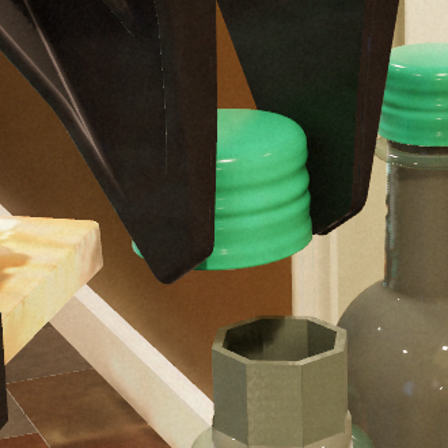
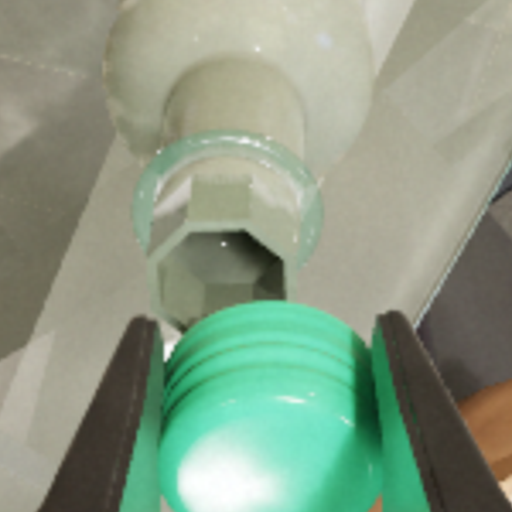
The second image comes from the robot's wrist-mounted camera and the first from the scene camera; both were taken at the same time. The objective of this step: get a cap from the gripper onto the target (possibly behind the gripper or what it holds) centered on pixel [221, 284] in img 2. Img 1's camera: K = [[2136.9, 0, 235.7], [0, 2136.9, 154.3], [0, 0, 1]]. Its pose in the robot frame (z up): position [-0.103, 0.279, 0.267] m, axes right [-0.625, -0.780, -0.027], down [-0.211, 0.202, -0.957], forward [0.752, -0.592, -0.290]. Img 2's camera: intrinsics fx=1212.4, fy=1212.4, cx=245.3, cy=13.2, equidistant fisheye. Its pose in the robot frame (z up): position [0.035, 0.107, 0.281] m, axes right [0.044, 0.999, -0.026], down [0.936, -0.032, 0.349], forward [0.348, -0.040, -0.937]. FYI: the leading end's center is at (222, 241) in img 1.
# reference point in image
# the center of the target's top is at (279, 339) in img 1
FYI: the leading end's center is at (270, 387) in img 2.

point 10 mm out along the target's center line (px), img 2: (218, 329)
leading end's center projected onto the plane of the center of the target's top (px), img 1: (225, 340)
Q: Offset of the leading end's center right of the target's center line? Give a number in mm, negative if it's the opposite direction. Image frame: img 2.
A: 6.5
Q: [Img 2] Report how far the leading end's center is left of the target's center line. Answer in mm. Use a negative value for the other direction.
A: -6.5
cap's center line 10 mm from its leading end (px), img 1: (218, 173)
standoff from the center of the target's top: 15.2 mm
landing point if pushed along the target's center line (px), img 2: (271, 314)
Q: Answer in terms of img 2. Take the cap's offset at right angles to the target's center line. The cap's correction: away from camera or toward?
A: Toward the camera.
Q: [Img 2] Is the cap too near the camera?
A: No
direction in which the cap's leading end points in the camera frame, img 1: [0.05, 0.96, 0.28]
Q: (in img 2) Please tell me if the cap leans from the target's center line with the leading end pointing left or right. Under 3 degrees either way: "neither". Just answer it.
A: neither
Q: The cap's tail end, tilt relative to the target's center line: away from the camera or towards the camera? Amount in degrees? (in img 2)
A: away, 1 degree
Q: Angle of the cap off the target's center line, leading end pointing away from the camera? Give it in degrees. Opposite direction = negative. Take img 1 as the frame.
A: 0
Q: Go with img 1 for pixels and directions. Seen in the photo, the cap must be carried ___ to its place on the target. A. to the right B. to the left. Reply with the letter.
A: A
